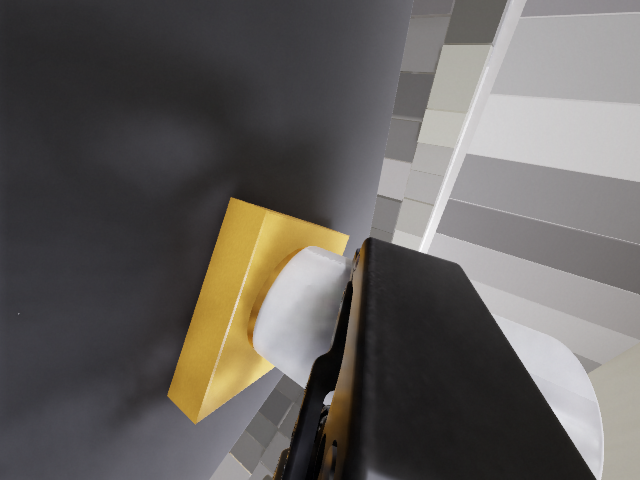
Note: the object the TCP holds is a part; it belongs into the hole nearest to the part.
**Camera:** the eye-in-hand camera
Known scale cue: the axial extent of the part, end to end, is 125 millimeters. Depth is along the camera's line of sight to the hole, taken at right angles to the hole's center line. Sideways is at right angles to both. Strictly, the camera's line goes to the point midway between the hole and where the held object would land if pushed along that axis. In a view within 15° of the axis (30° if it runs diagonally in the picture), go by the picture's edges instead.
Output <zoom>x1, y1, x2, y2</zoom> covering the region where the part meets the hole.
<zoom>160, 180, 410, 430</zoom>
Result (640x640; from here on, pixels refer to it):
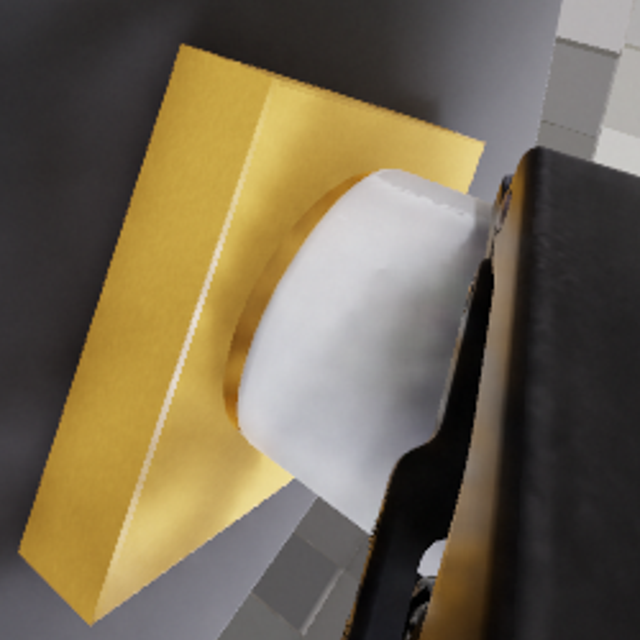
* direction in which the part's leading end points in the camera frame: [-0.88, -0.38, 0.29]
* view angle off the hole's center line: 65.2°
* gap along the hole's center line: 6.2 mm
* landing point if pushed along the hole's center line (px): (311, 286)
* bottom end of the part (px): (331, 297)
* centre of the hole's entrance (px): (331, 301)

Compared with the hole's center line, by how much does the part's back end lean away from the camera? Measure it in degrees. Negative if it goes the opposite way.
7.4

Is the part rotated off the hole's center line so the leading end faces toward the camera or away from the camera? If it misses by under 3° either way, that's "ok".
toward

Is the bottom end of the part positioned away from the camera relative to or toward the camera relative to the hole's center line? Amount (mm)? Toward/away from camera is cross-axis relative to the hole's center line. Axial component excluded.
toward, 14.4 mm
